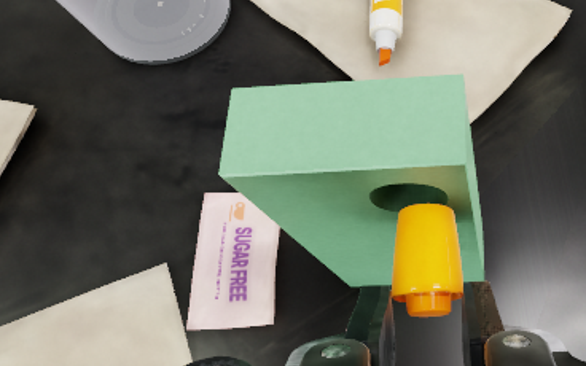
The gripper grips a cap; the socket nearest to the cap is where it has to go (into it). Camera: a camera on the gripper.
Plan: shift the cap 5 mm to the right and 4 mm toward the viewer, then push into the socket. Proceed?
Not yet. That move goes the wrong way. Move the cap 5 mm to the left and 4 mm toward the viewer. Then push it straight in.
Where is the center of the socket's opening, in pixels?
[409, 198]
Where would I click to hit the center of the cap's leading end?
[426, 212]
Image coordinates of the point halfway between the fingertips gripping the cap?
[429, 320]
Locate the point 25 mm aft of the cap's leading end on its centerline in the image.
[428, 304]
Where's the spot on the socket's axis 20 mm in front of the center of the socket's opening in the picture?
[408, 272]
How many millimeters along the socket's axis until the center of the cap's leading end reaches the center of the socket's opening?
2 mm
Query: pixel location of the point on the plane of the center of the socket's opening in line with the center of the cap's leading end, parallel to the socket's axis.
[426, 204]
